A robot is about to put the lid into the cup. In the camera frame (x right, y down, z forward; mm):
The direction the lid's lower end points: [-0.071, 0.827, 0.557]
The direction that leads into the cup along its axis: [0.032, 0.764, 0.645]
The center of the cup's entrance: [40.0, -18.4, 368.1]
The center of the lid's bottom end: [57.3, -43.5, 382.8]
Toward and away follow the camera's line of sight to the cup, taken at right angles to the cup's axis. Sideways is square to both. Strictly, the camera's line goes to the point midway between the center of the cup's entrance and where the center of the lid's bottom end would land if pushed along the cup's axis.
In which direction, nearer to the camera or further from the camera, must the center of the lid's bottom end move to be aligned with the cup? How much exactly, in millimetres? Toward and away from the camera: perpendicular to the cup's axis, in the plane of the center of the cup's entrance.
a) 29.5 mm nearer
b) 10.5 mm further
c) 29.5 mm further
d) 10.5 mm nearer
a

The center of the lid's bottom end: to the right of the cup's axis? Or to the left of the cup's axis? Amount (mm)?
13.7 mm right

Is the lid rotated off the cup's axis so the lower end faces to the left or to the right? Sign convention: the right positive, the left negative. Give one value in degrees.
-5

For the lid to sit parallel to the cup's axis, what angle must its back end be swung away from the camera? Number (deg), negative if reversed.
-7
